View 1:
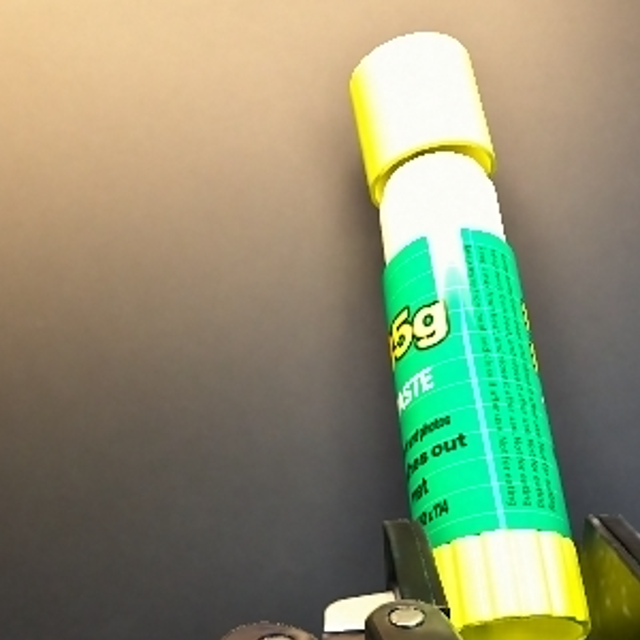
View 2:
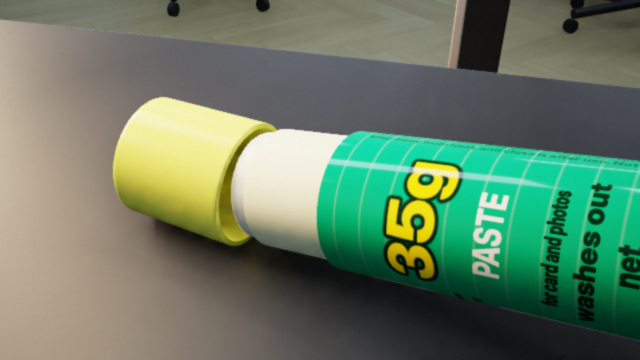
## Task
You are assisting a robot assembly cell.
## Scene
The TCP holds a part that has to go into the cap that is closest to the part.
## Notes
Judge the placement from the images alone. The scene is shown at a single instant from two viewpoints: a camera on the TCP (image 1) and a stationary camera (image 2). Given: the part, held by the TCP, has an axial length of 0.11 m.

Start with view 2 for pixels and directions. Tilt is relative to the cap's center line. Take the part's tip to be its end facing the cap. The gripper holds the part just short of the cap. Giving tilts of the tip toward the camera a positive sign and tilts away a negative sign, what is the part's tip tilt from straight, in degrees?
-11°

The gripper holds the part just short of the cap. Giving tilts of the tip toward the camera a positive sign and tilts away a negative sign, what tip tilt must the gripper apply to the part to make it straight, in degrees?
+11°

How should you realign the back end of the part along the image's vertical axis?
Tilt it down

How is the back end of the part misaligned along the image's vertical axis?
Tilted up

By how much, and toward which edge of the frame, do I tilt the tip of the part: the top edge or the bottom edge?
6° toward the top edge

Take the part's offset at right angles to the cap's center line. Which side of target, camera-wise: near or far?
Near.

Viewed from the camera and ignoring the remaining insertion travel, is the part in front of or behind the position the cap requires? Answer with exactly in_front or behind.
in_front

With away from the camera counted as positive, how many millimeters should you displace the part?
1.2 mm

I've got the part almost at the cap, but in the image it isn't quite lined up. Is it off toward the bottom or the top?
top
